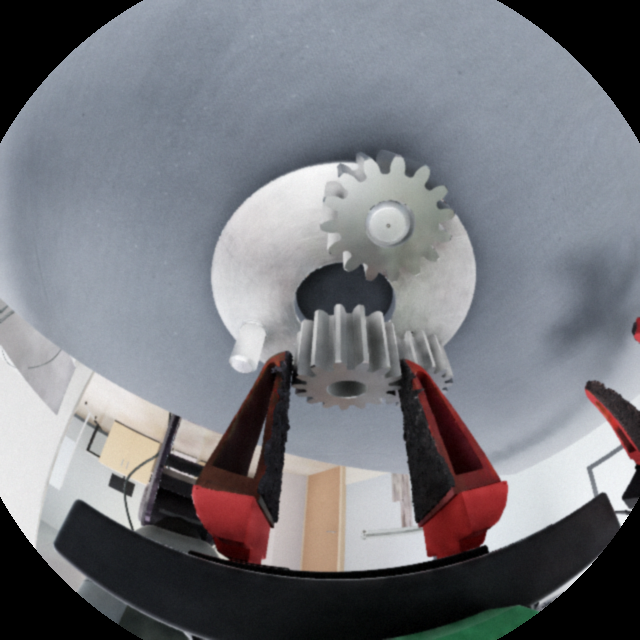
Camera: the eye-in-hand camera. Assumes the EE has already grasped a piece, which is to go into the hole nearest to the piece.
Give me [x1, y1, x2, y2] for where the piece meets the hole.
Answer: [250, 210, 470, 430]
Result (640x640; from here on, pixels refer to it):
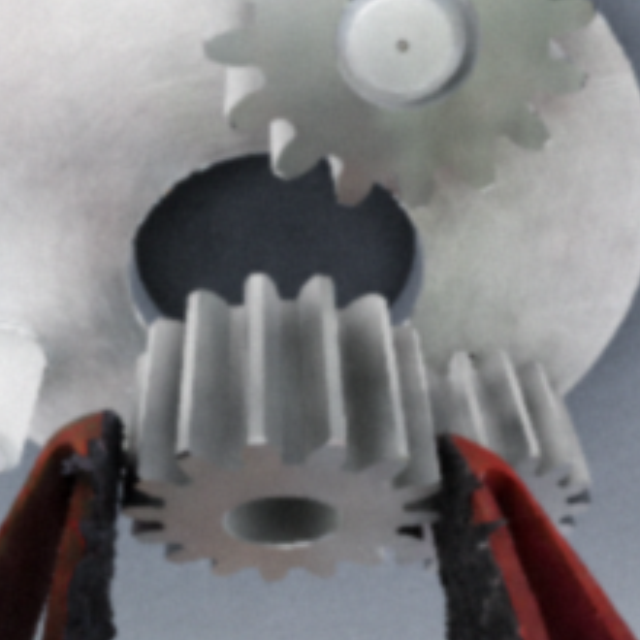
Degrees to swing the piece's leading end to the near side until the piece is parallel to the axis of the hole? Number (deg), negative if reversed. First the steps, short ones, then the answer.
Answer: If it were straight, the piece would be seen about 46° from end-on
It's seen about 53° from end-on
Its rear end leans 53 - 46 = 7° to the far side, so its leading end points to the near side
=> -7
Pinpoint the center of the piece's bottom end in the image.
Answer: (280, 371)
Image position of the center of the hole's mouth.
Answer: (276, 284)
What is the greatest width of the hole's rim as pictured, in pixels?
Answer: 295 px
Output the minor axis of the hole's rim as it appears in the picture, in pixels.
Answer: 230 px
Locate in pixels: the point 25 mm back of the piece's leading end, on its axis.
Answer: (282, 523)
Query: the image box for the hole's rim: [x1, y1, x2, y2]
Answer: [129, 155, 423, 386]
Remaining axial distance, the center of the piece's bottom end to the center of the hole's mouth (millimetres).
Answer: 20.6 mm
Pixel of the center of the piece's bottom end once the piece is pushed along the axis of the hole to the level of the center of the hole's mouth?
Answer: (276, 284)
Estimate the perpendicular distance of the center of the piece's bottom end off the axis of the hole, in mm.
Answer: 0.0 mm
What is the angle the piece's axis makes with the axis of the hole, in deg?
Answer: 7°
